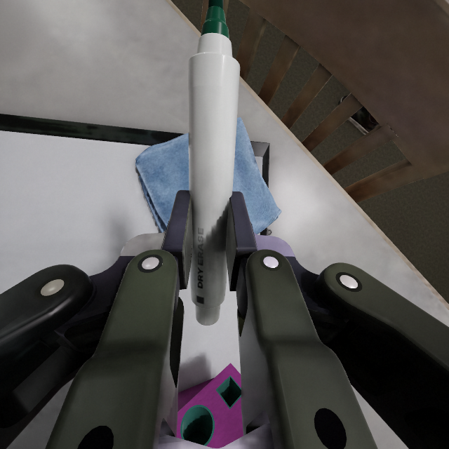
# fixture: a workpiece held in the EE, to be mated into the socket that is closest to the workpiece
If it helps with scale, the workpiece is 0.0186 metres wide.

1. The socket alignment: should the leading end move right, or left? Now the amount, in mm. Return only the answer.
Left, 3 mm

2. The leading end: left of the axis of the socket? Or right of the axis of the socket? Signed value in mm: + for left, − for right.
-3

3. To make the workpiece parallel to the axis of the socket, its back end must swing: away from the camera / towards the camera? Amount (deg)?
Towards, 1°

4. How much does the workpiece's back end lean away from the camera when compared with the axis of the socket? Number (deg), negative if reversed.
1

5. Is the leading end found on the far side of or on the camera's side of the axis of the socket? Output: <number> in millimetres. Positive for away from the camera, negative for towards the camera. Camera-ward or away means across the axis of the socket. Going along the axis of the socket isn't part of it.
-1

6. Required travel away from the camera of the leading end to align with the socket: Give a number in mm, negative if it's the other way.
1

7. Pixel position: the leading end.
(207, 316)

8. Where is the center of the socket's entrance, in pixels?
(197, 425)

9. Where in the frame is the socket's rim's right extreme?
(212, 425)

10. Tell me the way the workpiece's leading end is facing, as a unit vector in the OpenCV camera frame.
[-0.05, 0.94, 0.33]

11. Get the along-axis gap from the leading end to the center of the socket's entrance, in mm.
108 mm

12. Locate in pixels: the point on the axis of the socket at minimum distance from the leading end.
(202, 315)

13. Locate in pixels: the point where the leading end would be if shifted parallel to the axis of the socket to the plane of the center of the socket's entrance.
(201, 426)
